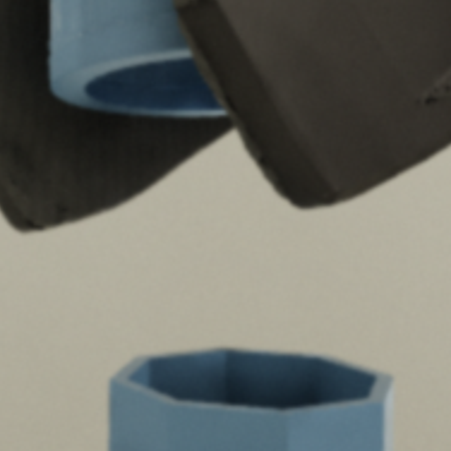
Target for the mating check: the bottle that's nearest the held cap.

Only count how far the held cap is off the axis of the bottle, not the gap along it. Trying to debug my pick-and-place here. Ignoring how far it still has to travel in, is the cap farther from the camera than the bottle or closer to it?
Farther

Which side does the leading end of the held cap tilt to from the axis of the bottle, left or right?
right

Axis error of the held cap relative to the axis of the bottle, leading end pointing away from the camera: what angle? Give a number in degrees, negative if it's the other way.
-14

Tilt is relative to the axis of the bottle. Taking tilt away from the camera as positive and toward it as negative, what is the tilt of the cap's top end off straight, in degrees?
+14°
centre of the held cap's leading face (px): (218, 85)
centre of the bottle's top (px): (251, 377)
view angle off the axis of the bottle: 77°
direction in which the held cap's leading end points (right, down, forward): [0.01, 0.99, -0.16]
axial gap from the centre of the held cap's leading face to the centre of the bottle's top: 26 mm
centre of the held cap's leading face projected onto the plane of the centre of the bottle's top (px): (215, 359)
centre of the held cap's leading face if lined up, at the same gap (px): (255, 88)
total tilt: 14°
